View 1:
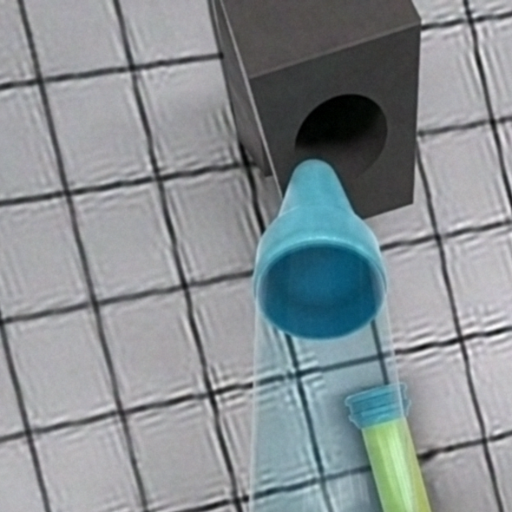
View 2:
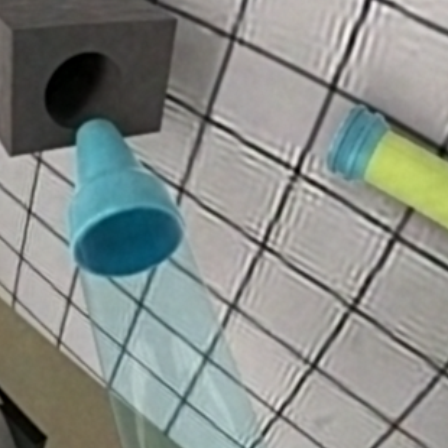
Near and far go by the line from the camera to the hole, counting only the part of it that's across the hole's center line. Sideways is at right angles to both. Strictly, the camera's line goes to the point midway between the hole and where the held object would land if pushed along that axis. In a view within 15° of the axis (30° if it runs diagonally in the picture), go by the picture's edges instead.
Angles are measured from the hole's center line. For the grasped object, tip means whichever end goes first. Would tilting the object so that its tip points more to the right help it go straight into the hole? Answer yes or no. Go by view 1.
no
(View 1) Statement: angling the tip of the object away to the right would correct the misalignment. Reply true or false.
false
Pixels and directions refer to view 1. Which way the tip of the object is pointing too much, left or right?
It points too much to the right.
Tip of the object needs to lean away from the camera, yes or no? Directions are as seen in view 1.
No
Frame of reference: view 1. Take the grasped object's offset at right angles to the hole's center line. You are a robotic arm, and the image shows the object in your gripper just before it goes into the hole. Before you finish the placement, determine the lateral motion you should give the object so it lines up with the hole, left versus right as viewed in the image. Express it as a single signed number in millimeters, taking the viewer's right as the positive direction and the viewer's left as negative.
+11 mm
